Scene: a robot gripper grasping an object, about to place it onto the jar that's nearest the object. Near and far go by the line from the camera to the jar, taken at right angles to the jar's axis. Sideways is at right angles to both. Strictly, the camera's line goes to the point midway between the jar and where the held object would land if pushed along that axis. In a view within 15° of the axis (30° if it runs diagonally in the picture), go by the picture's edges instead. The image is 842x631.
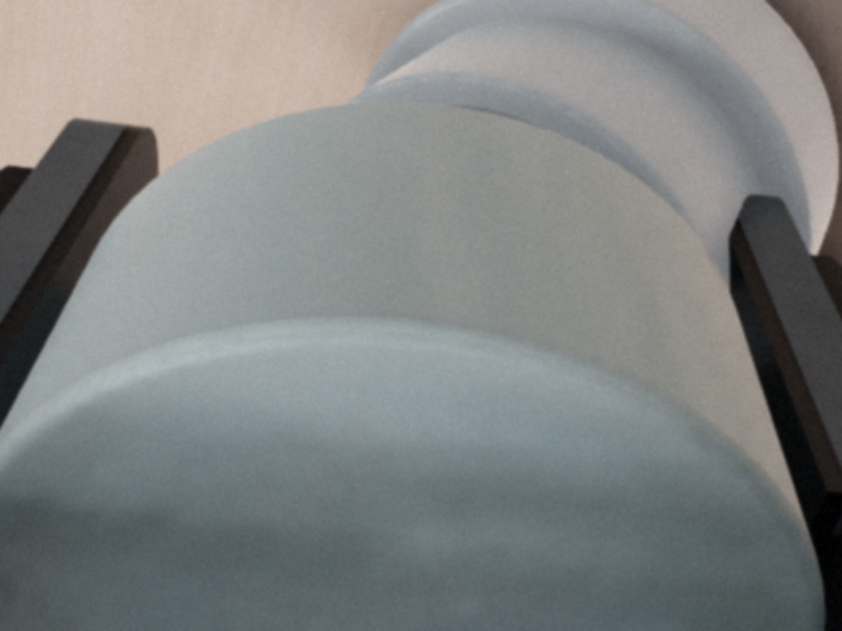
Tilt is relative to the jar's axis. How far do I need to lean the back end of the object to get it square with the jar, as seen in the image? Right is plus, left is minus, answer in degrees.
-25°

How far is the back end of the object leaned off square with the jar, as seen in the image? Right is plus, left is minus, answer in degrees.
25°

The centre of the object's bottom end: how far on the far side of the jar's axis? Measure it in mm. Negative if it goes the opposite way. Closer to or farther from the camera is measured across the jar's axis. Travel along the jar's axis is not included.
0.1

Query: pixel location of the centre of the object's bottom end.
(404, 392)

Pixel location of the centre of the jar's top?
(479, 301)

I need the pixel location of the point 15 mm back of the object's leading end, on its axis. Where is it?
(391, 549)

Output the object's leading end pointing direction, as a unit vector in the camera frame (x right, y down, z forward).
[0.05, -0.53, 0.84]

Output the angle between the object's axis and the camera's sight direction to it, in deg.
45

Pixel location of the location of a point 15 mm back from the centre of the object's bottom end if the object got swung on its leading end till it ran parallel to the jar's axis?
(299, 512)

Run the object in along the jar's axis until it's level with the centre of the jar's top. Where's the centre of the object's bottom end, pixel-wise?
(482, 303)
